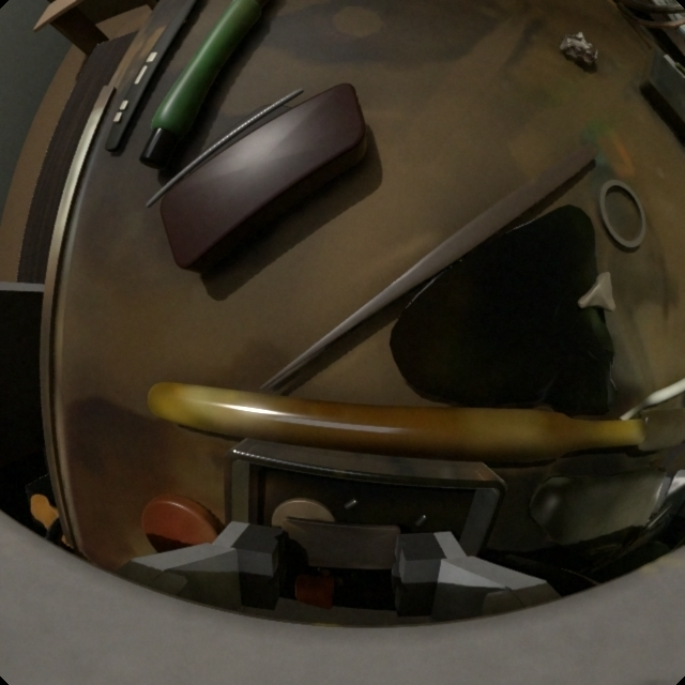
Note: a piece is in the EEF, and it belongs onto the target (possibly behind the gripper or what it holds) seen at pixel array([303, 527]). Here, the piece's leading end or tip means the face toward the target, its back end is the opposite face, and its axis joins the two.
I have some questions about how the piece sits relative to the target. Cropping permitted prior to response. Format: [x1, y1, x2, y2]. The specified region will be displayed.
[200, 400, 480, 680]
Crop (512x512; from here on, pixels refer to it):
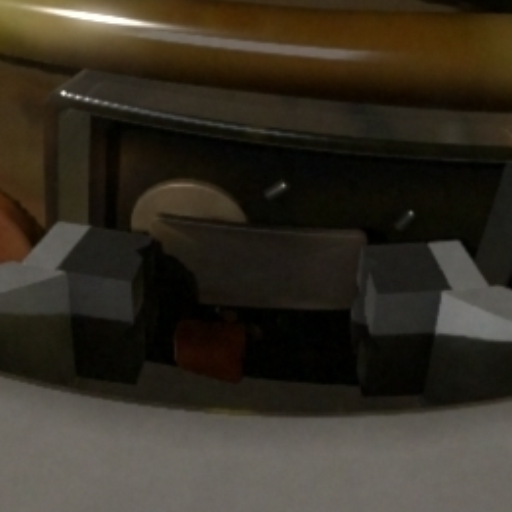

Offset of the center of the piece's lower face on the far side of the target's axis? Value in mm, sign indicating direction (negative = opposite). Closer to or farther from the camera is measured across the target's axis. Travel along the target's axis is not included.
-4.4

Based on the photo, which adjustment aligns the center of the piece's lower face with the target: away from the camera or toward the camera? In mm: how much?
4.4 mm away

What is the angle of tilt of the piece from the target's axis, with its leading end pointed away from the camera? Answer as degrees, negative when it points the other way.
1.0

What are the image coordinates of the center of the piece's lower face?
(257, 261)

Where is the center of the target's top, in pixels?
(190, 233)

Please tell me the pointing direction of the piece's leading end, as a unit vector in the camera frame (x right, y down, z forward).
[0.03, -0.07, 1.00]

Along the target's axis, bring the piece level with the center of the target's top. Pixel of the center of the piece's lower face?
(261, 225)
